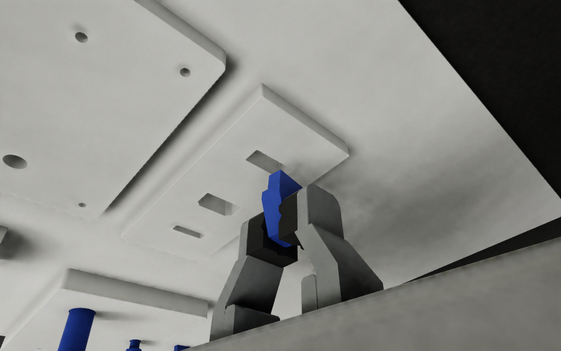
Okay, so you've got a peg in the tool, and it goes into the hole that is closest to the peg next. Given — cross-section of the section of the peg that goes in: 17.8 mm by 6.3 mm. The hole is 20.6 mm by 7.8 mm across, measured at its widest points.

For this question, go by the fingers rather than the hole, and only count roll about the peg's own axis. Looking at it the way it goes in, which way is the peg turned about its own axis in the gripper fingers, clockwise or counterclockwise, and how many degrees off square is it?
6° clockwise
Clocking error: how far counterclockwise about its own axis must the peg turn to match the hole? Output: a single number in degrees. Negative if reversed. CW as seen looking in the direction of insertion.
7
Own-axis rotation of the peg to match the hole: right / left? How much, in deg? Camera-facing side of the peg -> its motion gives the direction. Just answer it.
Left, 7 degrees
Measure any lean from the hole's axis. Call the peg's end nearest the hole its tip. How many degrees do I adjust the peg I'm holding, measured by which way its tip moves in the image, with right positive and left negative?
-8°
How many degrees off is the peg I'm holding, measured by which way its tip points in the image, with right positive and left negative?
8°
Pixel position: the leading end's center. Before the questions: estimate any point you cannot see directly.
[288, 183]
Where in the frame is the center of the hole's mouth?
[269, 165]
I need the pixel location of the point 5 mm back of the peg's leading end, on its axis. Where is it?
[288, 193]
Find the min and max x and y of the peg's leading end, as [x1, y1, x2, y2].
[268, 169, 308, 197]
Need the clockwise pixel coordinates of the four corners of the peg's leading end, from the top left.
[268, 175], [280, 169], [308, 191], [296, 197]
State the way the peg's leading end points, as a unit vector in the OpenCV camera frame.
[0.06, -0.76, 0.65]
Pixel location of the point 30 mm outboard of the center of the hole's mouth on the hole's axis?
[274, 224]
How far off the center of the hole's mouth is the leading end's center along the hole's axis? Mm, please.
11 mm
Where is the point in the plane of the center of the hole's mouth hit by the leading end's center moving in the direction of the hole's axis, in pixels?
[286, 165]
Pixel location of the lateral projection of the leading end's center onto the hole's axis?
[271, 184]
